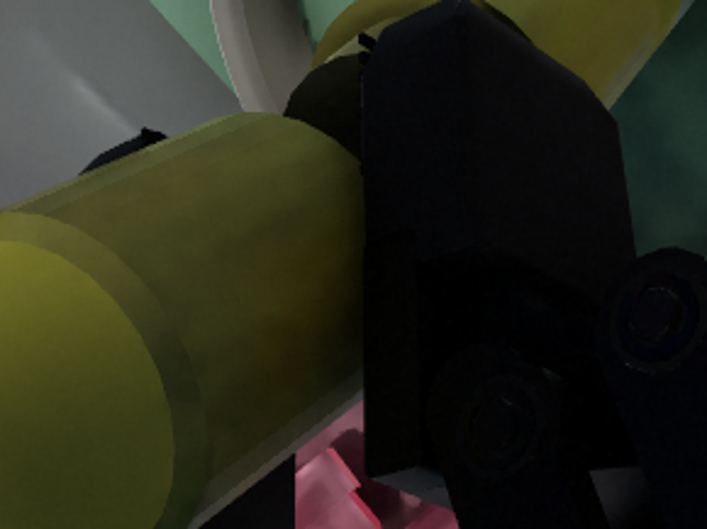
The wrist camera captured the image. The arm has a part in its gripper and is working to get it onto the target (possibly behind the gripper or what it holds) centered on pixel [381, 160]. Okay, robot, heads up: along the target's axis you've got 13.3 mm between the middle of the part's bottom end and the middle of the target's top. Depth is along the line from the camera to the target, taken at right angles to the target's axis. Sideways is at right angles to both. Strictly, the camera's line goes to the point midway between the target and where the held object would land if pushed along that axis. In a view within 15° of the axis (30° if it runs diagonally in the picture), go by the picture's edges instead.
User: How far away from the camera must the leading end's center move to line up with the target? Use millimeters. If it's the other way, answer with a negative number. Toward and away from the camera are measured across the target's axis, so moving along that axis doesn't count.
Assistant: -3.3
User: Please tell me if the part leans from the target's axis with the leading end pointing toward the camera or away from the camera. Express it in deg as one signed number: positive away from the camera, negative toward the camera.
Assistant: 0
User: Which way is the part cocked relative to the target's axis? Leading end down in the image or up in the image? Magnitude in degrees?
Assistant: Down, 8°
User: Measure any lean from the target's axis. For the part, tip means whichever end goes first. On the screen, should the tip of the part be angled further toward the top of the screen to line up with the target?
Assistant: Yes
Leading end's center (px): (273, 265)
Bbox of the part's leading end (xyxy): [147, 112, 414, 413]
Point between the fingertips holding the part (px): (324, 92)
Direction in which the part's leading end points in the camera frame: [0.55, -0.22, 0.81]
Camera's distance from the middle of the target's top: 11.4 cm
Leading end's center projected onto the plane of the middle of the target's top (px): (353, 188)
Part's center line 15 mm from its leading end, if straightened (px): (160, 373)
